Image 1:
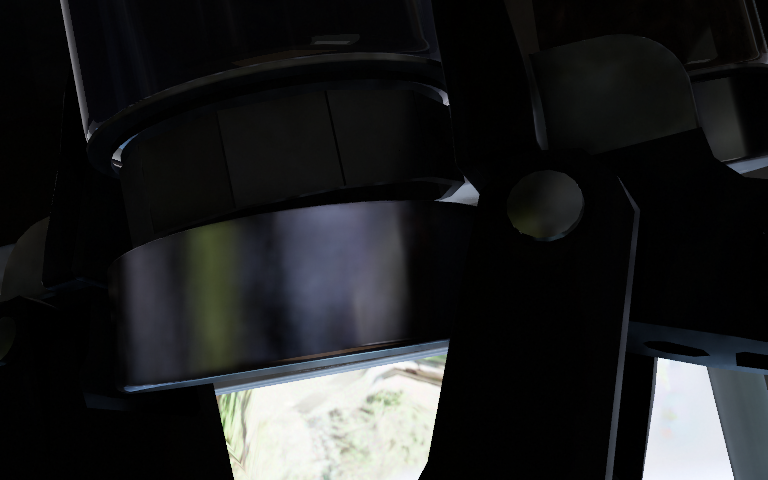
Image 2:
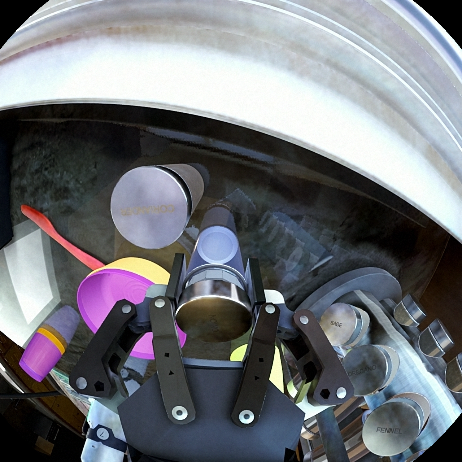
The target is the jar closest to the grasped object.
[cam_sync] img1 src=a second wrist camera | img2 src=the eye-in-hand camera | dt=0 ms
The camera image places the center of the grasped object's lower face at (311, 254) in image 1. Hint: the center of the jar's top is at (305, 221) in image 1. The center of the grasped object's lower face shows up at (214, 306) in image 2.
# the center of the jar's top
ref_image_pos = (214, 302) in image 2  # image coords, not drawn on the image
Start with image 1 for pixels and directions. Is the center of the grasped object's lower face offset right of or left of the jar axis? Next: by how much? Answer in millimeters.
0 mm
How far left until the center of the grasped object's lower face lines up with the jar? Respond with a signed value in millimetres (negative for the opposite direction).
0
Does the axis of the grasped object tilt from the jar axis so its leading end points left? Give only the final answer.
no
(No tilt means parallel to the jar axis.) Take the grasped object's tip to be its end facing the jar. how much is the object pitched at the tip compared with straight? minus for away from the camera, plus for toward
-6°
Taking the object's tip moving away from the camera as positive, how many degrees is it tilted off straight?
6°
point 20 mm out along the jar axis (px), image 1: (340, 392)
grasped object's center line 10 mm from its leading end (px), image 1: (322, 341)
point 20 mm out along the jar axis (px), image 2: (213, 325)
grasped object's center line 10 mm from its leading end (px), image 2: (214, 319)
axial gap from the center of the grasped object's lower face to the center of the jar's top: 4 mm
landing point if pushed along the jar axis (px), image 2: (214, 302)
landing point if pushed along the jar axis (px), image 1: (304, 221)
